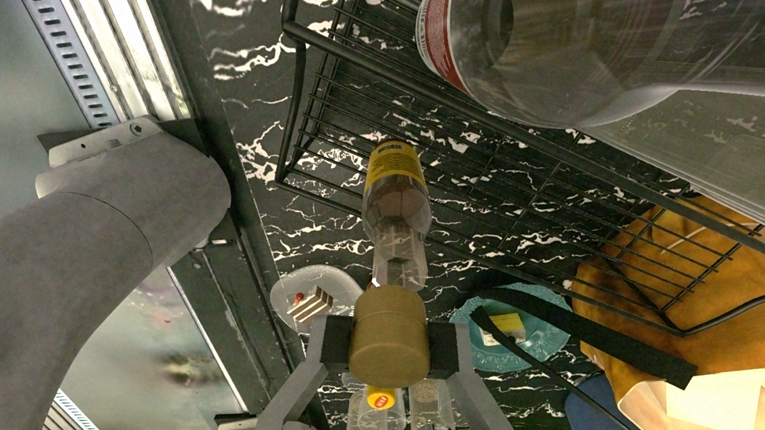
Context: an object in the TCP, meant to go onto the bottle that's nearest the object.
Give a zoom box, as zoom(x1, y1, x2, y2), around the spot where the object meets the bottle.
zoom(300, 210, 470, 380)
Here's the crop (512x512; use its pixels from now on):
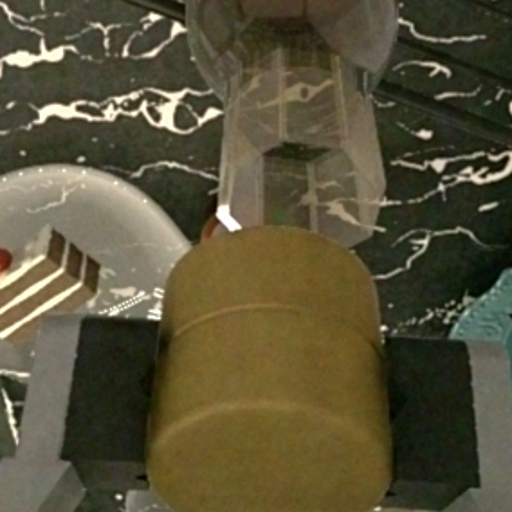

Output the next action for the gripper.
Tilt the object's tail end 5.4° towards the camera, pivoting on its leading end. Move the object 4.6 mm right and 10.0 mm towards the camera. Then slide it straight on.

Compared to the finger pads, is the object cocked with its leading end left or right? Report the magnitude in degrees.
0.5° left

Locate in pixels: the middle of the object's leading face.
(270, 297)

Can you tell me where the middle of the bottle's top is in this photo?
(300, 201)

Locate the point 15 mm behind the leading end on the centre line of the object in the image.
(269, 393)

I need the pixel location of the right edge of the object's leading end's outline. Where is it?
(376, 296)

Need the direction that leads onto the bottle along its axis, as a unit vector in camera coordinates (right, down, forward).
[0.02, -0.48, 0.88]

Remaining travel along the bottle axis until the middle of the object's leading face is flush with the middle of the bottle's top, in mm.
8.3 mm

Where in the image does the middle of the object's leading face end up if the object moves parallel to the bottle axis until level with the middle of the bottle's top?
(269, 255)

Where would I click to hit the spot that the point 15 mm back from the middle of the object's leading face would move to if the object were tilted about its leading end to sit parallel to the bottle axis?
(270, 386)
